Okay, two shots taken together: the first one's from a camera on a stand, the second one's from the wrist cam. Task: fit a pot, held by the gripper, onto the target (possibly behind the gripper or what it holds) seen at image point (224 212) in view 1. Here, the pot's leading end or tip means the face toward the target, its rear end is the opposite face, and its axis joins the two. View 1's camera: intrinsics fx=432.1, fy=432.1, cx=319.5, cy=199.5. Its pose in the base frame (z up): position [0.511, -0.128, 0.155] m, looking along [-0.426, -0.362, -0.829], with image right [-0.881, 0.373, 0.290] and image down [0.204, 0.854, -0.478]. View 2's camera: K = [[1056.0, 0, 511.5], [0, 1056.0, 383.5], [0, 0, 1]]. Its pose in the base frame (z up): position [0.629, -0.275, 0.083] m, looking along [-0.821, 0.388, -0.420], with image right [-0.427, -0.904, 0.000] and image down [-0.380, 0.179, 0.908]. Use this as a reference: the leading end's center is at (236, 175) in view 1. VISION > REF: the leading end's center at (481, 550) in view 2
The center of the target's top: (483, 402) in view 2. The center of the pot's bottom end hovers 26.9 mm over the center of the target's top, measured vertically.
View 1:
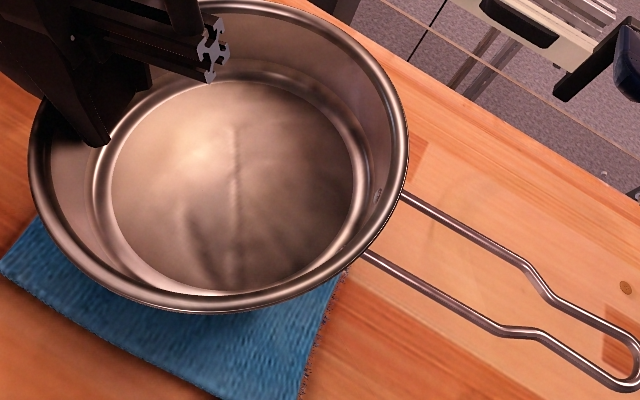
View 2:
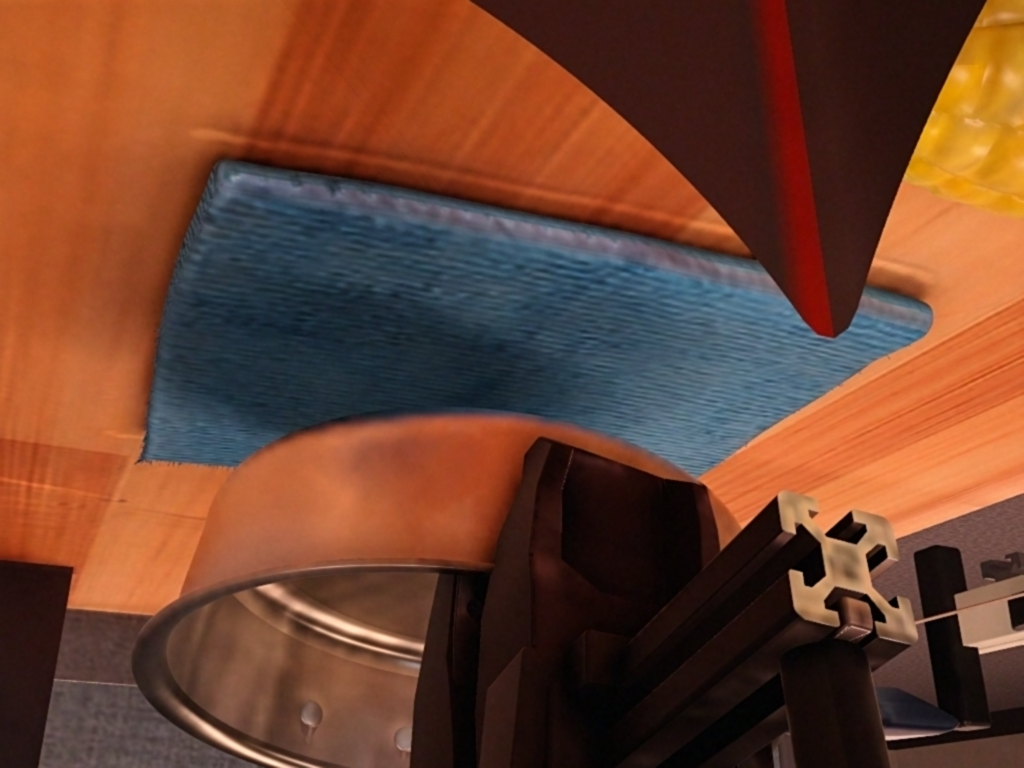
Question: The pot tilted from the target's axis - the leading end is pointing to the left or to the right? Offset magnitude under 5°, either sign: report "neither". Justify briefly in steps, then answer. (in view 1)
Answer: Leading end at (236, 175)
20 mm back along its center line: (229, 140)
If it were straight, that would be at (245, 138)
The difference has a component of 15.0 px to the left
At about 3.57 px/mm, that's 15.0 / 3.57 = 4.2 mm
Its rear end leans asin(4.2 / 20) = 12° that way, so its leading end points to the right
=> Right

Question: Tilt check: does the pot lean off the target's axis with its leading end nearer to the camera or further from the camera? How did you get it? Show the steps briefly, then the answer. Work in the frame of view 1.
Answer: Leading end at (236, 175)
20 mm back along its center line: (229, 140)
If it were straight, that would be at (245, 138)
The difference has a component of 4.8 px nearer to the camera
At about 2.79 px/mm, that's 4.8 / 2.79 = 1.7 mm
Its rear end leans asin(1.7 / 20) = 5° that way, so its leading end points further from the camera
=> Further
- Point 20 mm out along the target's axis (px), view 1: (230, 185)
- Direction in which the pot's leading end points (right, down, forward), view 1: [-0.07, 0.44, 0.89]
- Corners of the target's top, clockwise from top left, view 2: (174, 169), (946, 323), (638, 519), (137, 461)
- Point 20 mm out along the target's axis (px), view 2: (481, 509)
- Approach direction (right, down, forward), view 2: [0.00, -0.91, 0.42]
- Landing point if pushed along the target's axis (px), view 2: (482, 405)
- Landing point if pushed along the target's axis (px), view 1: (226, 212)
